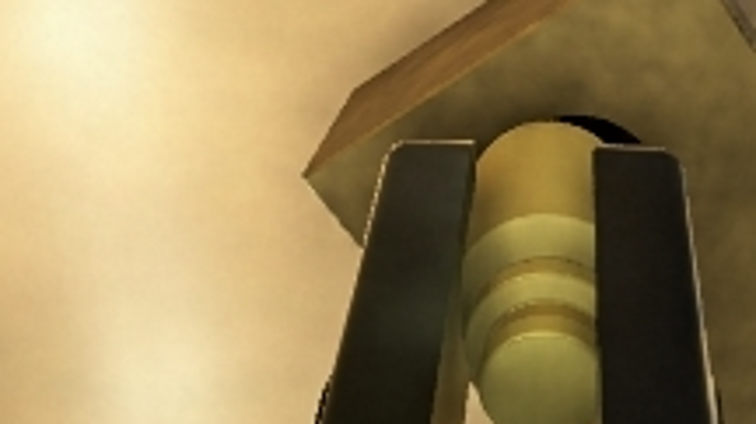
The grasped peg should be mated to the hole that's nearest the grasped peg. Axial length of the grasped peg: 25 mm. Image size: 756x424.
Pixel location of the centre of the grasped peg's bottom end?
[549, 189]
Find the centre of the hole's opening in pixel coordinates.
[578, 198]
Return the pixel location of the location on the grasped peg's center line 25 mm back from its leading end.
[538, 382]
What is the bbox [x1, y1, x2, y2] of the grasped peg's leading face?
[469, 116, 627, 258]
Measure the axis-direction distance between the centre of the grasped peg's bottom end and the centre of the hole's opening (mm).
3.1 mm
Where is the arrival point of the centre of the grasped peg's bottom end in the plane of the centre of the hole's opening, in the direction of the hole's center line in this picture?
[550, 173]
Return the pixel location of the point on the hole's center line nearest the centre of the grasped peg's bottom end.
[577, 214]
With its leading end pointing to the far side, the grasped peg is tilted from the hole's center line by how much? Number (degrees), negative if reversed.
-3
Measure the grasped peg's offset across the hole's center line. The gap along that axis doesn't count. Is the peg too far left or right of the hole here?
left
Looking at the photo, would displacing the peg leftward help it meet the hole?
No
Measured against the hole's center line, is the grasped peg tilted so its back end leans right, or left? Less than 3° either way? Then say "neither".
neither
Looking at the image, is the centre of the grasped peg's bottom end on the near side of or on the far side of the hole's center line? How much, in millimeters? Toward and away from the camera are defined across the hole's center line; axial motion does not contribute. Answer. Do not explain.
Near side, 2.2 mm
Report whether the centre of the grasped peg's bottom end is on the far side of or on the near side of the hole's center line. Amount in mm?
Near side, 2.2 mm
